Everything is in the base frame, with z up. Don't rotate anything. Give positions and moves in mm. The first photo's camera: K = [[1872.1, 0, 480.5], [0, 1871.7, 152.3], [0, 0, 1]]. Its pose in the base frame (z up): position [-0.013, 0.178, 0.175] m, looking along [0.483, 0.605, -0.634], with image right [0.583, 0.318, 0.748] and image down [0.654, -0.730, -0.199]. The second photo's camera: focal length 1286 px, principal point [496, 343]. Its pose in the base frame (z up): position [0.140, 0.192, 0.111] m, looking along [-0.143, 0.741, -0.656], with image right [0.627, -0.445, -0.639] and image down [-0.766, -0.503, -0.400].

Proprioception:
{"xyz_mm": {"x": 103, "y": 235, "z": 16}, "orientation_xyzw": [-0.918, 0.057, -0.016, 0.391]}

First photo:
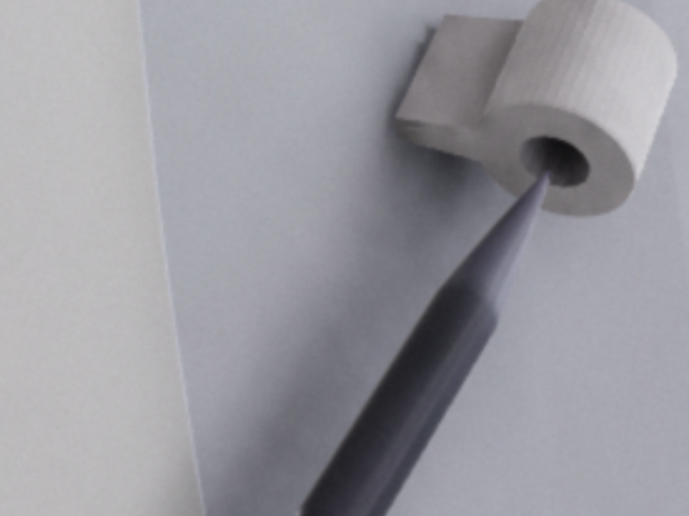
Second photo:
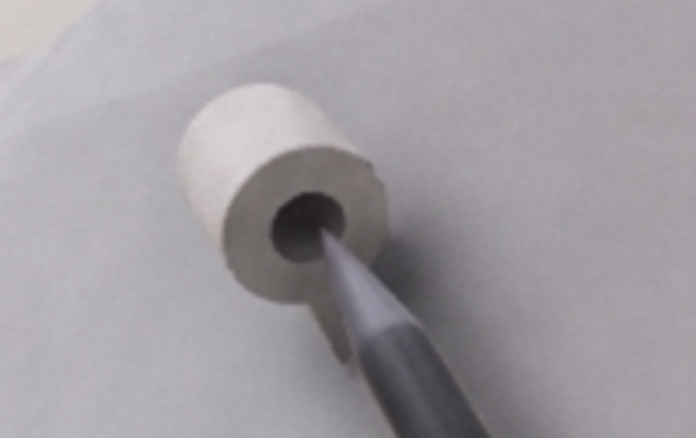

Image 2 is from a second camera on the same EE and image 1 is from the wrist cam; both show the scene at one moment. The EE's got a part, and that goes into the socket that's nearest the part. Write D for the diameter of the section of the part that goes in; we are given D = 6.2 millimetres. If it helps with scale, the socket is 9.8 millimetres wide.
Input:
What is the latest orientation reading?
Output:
[-0.918, 0.057, -0.016, 0.391]
